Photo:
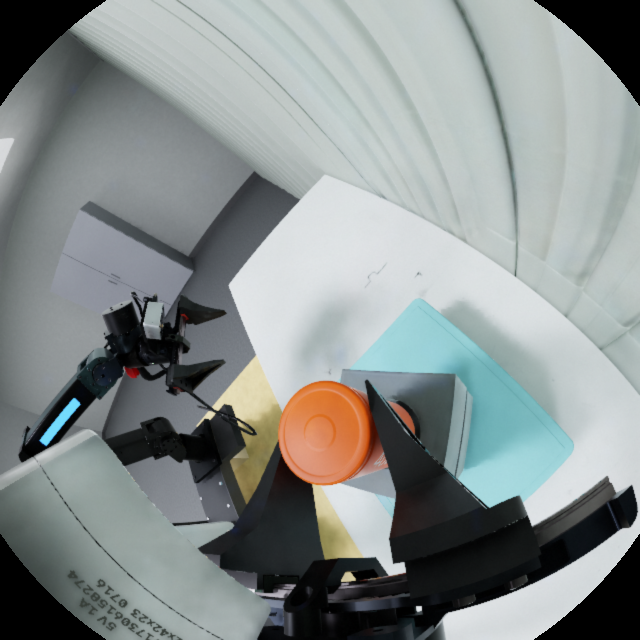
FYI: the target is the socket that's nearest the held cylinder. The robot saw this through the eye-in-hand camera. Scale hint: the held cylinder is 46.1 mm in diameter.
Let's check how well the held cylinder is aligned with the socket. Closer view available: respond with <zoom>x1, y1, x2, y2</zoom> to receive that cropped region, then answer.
<zoom>270, 370, 450, 550</zoom>
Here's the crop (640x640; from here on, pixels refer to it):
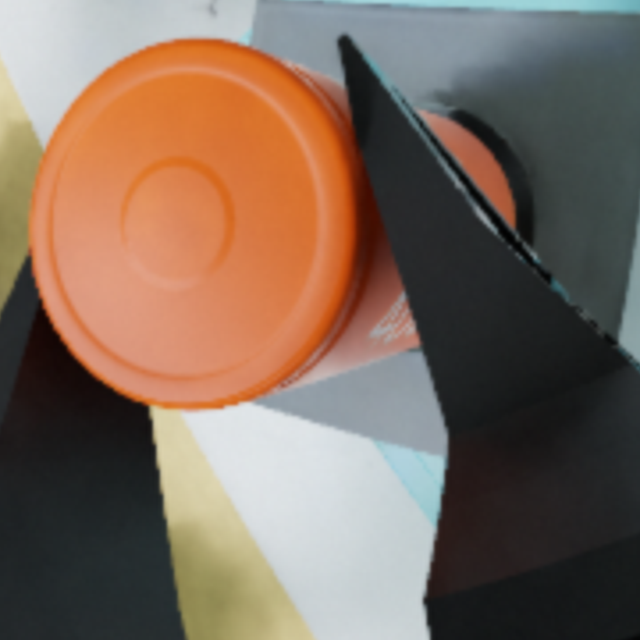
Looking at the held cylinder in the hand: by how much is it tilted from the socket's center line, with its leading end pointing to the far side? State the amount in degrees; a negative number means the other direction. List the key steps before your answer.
Leading end at (398, 228)
50 mm back along its center line: (284, 227)
If it were straight, that would be at (265, 235)
The difference has a component of 19.3 px to the near side
At about 5.97 px/mm, that's 19.3 / 5.97 = 3.2 mm
Its back end leans asin(3.2 / 50) = 4° that way, so its leading end points to the far side
So: +4
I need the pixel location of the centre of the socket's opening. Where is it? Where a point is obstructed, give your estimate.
(409, 227)
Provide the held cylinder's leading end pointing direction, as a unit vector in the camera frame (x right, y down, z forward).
[0.53, 0.38, 0.76]
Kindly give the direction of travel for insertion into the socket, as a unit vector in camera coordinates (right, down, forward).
[0.58, 0.34, 0.74]
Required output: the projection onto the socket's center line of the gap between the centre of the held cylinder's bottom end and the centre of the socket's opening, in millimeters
6.5
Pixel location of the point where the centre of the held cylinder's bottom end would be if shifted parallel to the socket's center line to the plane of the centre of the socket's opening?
(411, 227)
